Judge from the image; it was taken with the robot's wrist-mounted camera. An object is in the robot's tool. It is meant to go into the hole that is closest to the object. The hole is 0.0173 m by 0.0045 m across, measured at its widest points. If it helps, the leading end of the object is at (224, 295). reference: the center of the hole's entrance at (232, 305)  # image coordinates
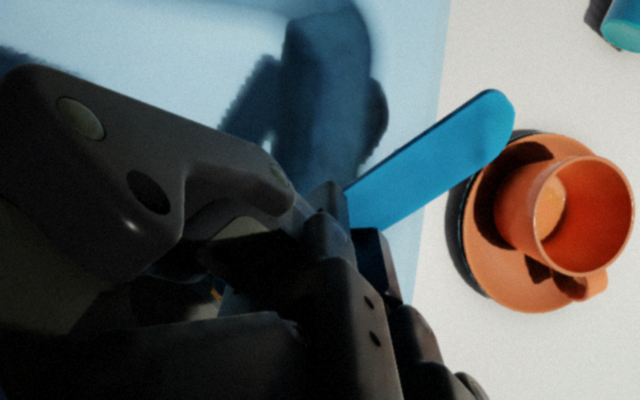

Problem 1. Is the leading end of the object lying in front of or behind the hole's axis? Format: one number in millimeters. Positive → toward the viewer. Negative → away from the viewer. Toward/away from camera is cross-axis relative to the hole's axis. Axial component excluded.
2.3
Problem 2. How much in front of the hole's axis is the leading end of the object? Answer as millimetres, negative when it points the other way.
2.3
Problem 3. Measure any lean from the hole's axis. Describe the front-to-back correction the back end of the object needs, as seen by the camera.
Leaning away from the camera
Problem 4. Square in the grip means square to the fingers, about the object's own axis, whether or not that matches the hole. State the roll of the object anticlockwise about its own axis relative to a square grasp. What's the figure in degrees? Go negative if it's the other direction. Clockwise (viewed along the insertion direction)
9.2
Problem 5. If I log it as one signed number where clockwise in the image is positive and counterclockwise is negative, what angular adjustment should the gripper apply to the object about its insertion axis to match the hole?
7.0°
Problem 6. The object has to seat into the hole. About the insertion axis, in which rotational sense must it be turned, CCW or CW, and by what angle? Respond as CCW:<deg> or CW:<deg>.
CW:7.0
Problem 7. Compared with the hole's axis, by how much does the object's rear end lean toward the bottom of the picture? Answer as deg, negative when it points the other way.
5.4
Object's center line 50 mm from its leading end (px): (341, 218)
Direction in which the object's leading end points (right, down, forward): [-0.74, 0.51, 0.44]
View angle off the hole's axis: 54.4°
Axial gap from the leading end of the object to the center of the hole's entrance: 1.7 mm
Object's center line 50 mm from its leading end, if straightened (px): (335, 202)
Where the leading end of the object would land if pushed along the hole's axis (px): (221, 298)
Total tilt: 6.8°
